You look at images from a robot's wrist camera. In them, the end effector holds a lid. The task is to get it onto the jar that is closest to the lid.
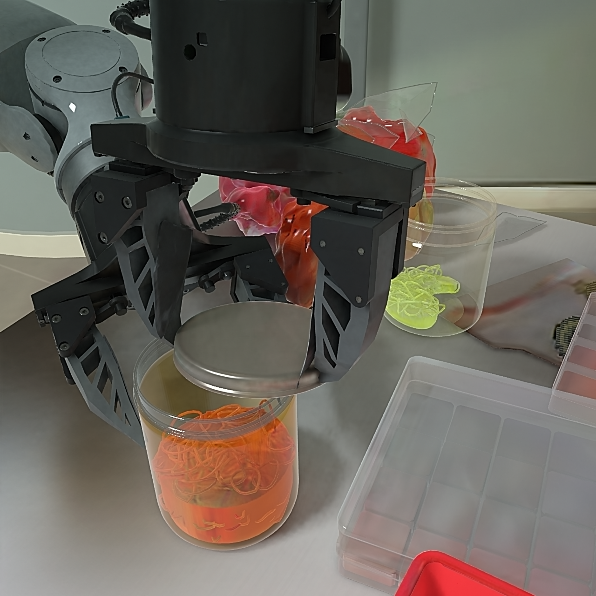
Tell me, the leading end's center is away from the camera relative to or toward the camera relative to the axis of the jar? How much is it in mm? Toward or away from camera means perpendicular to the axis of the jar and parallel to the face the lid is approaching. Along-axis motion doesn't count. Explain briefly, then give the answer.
Leading end at (259, 352), jar at (214, 363)
Gap along the axis ≈ 12.0 mm
Pushed straight on, it lands at (261, 371)
Its miss has a component of 12.3 px toward the camera
Scale that way ≈ 1.31 px/mm
Offset = 12.3 / 1.31 = 9.4 mm
Answer: Toward, 9.4 mm

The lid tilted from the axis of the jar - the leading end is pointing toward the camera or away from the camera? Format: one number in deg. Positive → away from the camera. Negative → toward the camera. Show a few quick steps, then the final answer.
Leading end at (259, 352)
10 mm back along its center line: (260, 334)
If it were straight, that would be at (258, 336)
The difference has a component of 2.4 px away from the camera
At about 1.29 px/mm, that's 2.4 / 1.29 = 1.9 mm
Its rear end leans asin(1.9 / 10) = 11° that way, so its leading end points toward the camera
Answer: -11

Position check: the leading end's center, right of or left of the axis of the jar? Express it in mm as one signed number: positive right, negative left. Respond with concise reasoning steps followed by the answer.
Leading end at (259, 352), jar at (214, 363)
Gap along the axis ≈ 12.0 mm
Pushed straight on, it lands at (261, 371)
Its miss has a component of 46.0 px right
Scale that way ≈ 2.0 px/mm
Offset = 46.0 / 2.0 = 23.0 mm
Answer: 23.0

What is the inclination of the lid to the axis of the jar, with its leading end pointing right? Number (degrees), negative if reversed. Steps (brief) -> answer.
Leading end at (259, 352)
10 mm back along its center line: (260, 334)
If it were straight, that would be at (258, 336)
The difference has a component of 1.4 px right
At about 2.08 px/mm, that's 1.4 / 2.08 = 0.7 mm
Its rear end leans asin(0.7 / 10) = 4° that way, so its leading end points left
Answer: -4
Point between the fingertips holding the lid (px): (237, 371)
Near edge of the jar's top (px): (217, 421)
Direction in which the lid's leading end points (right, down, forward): [-0.03, 0.91, 0.41]
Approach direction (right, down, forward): [0.02, 0.82, 0.58]
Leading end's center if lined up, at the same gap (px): (212, 345)
